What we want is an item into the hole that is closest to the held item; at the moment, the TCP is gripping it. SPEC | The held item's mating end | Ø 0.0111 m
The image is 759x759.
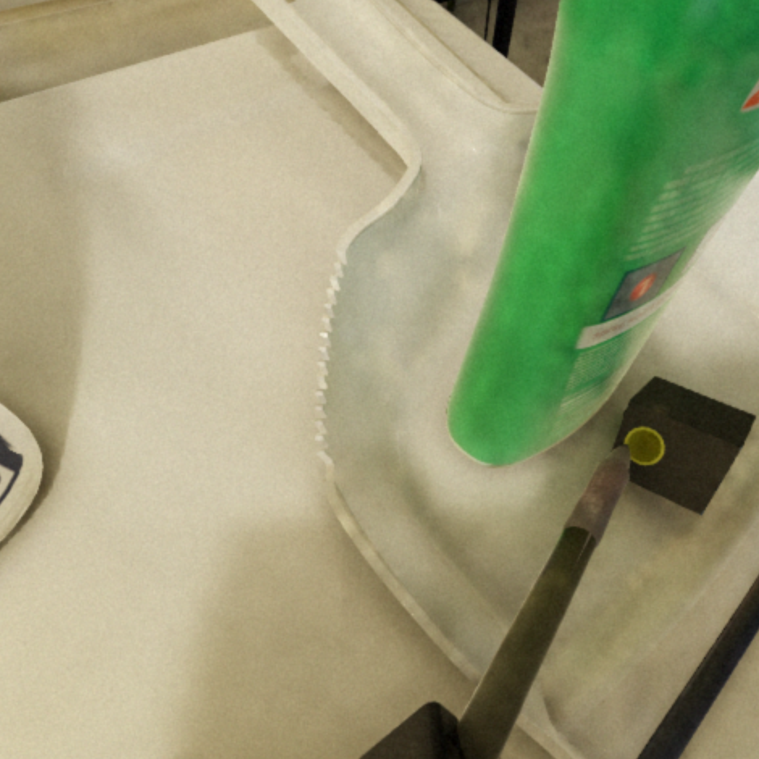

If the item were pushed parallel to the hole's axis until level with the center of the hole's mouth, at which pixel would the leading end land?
[634, 437]
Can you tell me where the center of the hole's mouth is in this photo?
[643, 446]
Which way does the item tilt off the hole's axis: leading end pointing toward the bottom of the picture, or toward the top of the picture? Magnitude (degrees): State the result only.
7° up
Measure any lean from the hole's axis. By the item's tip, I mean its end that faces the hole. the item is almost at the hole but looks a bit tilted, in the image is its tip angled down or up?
its tip is angled up.
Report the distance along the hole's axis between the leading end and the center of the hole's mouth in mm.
9 mm
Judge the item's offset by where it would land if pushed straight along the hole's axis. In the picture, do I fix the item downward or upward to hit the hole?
Fix it downward in the picture.
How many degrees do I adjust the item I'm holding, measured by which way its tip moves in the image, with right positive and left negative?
6°
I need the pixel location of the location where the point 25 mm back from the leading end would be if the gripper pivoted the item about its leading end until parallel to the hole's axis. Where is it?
[596, 479]
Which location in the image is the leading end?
[625, 447]
